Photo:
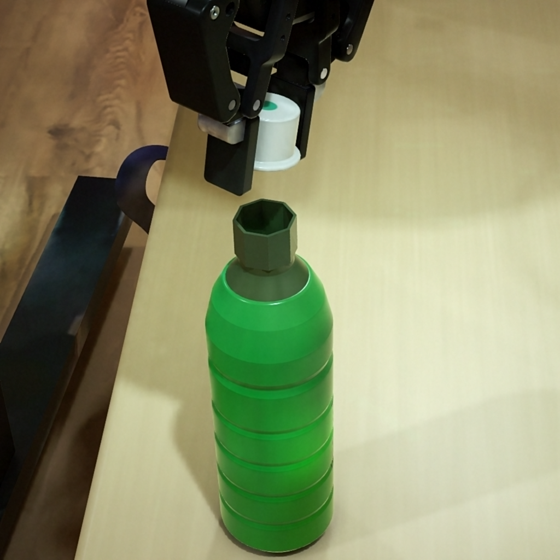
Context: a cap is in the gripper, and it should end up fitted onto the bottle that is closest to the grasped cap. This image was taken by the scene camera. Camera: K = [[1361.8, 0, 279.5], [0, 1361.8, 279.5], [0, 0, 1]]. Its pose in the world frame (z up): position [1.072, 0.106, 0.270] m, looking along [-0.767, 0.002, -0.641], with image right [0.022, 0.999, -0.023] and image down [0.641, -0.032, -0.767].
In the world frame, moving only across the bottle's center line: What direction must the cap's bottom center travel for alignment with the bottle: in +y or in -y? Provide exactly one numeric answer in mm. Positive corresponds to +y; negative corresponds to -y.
+1.2
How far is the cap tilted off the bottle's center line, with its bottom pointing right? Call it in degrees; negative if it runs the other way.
-9
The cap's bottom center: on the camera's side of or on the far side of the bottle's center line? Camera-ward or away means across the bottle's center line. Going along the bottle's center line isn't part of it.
far side
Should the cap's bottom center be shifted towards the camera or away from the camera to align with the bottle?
towards
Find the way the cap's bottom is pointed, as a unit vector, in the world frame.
[0.15, -0.16, -0.98]
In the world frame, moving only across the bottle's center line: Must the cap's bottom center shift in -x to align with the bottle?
no
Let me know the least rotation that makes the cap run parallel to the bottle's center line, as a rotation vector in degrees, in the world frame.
[9, 8, 0]
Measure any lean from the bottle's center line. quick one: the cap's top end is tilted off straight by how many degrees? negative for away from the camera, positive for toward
-8°
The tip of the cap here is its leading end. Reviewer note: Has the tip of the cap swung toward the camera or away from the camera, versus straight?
The tip has swung 8° toward the camera.
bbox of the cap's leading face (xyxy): [219, 135, 299, 172]
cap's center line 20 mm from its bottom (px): [265, 112]
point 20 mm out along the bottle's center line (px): [263, 181]
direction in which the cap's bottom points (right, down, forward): [-0.13, 0.85, 0.51]
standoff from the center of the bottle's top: 33.8 mm
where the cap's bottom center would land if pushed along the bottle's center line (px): [261, 214]
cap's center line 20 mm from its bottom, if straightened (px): [257, 115]
